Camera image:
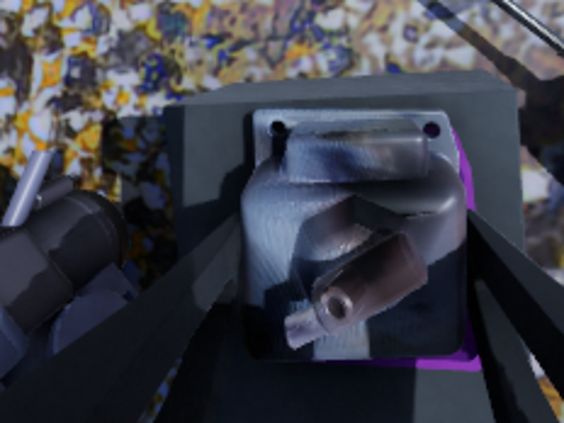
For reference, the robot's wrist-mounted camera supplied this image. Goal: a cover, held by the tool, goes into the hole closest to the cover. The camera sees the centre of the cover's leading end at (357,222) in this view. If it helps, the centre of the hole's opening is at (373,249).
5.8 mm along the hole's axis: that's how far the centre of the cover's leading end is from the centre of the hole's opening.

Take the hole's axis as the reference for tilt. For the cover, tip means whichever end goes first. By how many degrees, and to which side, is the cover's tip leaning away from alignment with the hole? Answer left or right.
8 degrees, left

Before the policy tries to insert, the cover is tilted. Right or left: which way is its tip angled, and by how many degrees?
Left, 8 degrees

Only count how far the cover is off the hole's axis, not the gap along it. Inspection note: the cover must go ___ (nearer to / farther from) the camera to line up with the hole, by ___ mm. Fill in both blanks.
Farther from, 10.4 mm

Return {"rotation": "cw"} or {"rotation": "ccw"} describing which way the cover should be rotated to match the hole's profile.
{"rotation": "ccw"}

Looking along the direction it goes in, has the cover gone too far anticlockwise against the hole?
No
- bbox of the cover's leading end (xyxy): [254, 106, 462, 334]
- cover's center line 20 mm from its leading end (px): (357,265)
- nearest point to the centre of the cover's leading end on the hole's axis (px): (371,261)
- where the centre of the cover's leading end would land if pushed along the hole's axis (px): (359,212)
